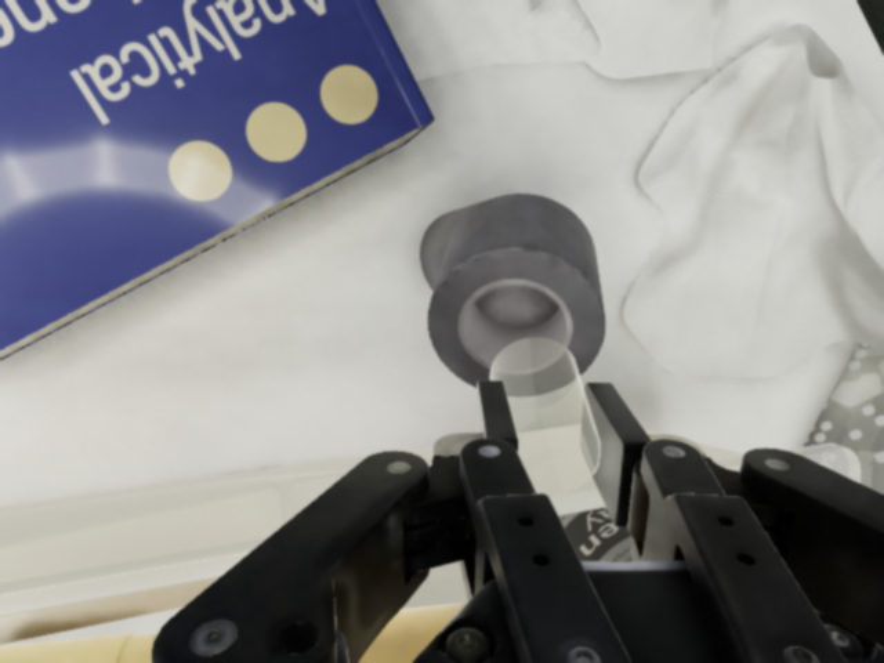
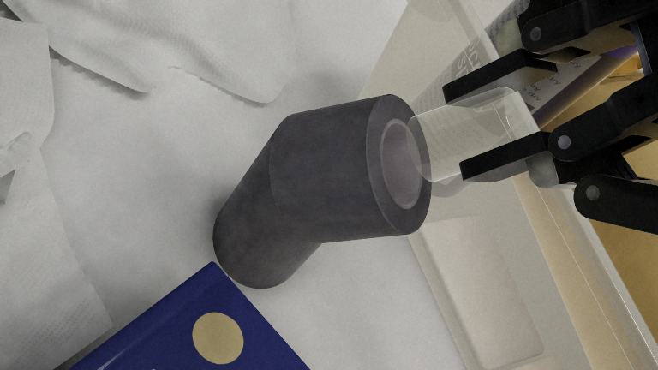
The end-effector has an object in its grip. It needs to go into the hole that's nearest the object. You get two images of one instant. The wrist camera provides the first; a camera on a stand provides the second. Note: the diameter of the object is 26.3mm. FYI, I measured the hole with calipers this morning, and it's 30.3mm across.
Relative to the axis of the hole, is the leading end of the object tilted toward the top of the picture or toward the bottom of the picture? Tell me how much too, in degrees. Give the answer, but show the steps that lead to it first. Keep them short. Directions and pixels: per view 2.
Leading end at (424, 149)
30 mm back along its center line: (495, 125)
If it were straight, that would be at (499, 137)
The difference has a component of 12.3 px toward the top of the picture
At about 2.74 px/mm, that's 12.3 / 2.74 = 4.5 mm
Its tail end leans asin(4.5 / 30) = 9° that way, so its leading end points toward the bottom of the picture
Answer: 9° down
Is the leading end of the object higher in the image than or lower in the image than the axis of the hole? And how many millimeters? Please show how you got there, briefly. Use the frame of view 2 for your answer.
Leading end at (424, 149), hole at (401, 163)
Gap along the axis ≈ 3.4 mm
Pushed straight in, it lands at (416, 150)
Its miss has a component of 11.0 px toward the top of the picture
Scale that way ≈ 2.64 px/mm
Offset = 11.0 / 2.64 = 4.2 mm
Answer: 4.2 mm higher
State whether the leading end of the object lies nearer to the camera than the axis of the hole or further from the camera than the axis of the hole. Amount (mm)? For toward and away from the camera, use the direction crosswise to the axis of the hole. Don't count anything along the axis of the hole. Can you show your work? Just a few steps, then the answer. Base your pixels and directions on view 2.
View 2: leading end at (424, 149), hole at (401, 163)
View 1: leading end at (533, 374), hole at (514, 329)
Let g be the gap along the axis, d the offset away from view 2's camera, and s the offset downward in view 2
s ≈ -4.2 mm
In view 2 it looks 9.4 mm out along the axis: 0.9 g + 0.43 d = 9.4
In view 1 it looks 13.2 mm out along the axis: 0.54 g + 0.83 d + 0.15 s = 13.2
Solving: g = 3.6 mm, d = 14.3 mm
Answer: 14.3 mm further
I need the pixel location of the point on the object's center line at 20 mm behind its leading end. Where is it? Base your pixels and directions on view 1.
(542, 415)
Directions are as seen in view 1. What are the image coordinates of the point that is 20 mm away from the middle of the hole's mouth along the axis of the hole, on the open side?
(511, 369)
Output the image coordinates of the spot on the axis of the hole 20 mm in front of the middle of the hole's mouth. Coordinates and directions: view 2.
(451, 156)
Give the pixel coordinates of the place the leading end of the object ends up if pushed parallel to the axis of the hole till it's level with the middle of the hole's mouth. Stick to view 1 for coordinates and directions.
(533, 368)
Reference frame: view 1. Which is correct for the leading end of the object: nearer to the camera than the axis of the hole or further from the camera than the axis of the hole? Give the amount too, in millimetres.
13.8 mm further
